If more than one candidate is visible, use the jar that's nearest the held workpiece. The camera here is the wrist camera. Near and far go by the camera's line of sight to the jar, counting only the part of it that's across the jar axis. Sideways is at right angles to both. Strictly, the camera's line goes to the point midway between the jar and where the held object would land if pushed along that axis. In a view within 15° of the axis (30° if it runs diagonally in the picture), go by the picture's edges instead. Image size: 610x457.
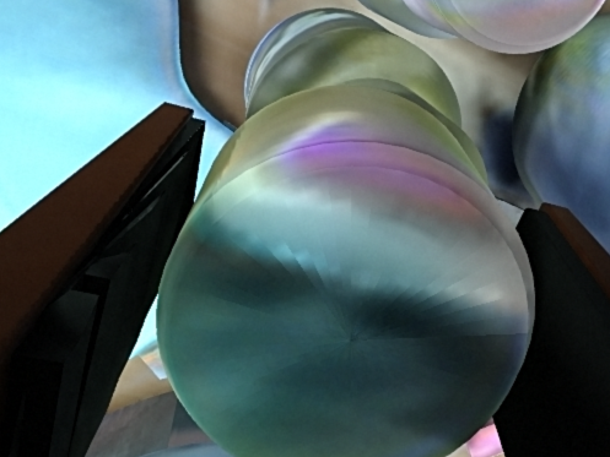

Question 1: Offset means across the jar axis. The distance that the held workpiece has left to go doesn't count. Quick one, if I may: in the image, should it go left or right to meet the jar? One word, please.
right
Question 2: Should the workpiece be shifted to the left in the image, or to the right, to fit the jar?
It should be shifted to the right.
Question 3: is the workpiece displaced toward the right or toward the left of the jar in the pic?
toward the left
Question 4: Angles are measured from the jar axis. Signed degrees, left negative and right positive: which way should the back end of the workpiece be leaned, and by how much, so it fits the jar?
+8°
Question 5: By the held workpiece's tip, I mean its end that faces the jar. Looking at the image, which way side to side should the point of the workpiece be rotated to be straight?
Left
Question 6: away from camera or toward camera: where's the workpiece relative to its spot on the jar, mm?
toward camera, 5.2 mm
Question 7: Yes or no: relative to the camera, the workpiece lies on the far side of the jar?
No
